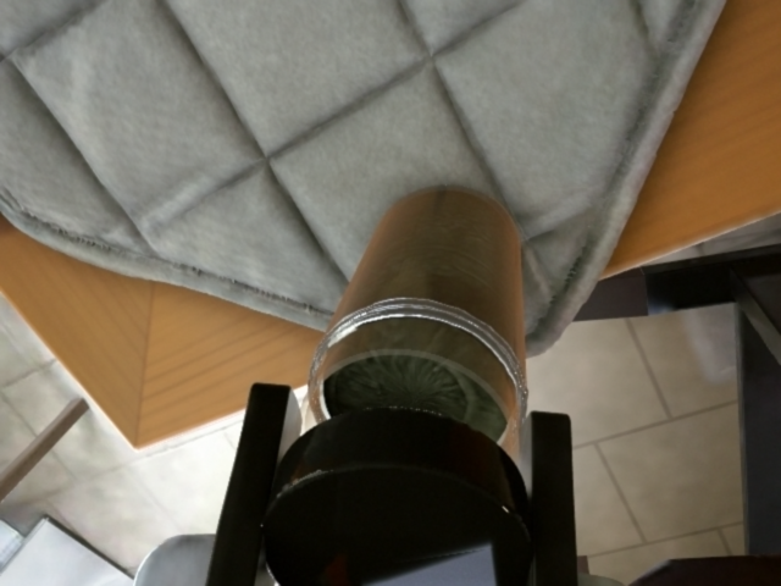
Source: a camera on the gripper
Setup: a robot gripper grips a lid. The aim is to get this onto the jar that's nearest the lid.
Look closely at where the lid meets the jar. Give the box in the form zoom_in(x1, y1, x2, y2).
zoom_in(150, 176, 560, 586)
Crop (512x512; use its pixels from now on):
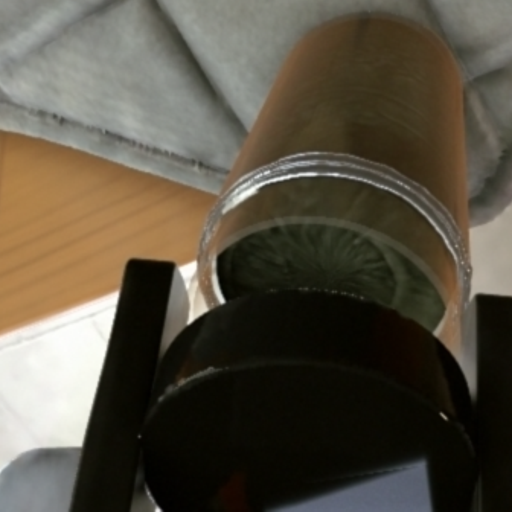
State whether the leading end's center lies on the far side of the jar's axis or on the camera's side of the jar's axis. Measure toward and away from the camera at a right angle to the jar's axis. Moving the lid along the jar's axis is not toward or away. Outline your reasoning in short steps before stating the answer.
Leading end at (311, 406), jar at (319, 333)
Gap along the axis ≈ 5.2 mm
Pushed straight on, it lands at (316, 380)
Its miss has a component of 45.6 px away from the camera
Scale that way ≈ 5.13 px/mm
Offset = 45.6 / 5.13 = 8.9 mm
=> Far side
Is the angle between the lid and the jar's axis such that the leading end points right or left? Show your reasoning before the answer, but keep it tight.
Leading end at (311, 406)
10 mm back along its center line: (306, 466)
If it were straight, that would be at (300, 462)
The difference has a component of 6.8 px right
At about 7.56 px/mm, that's 6.8 / 7.56 = 0.9 mm
Its back end leans asin(0.9 / 10) = 5° that way, so its leading end points left
=> Left
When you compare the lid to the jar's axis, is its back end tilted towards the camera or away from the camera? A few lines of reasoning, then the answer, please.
Leading end at (311, 406)
10 mm back along its center line: (306, 466)
If it were straight, that would be at (300, 462)
The difference has a component of 3.0 px away from the camera
At about 5.18 px/mm, that's 3.0 / 5.18 = 0.6 mm
Its back end leans asin(0.6 / 10) = 3° that way, so its leading end points towards the camera
=> Away
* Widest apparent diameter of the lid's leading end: 314 px
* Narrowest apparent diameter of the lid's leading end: 214 px
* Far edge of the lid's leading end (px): (290, 500)
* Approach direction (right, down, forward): [0.16, -0.45, 0.88]
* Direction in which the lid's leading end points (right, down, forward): [0.08, -0.52, 0.85]
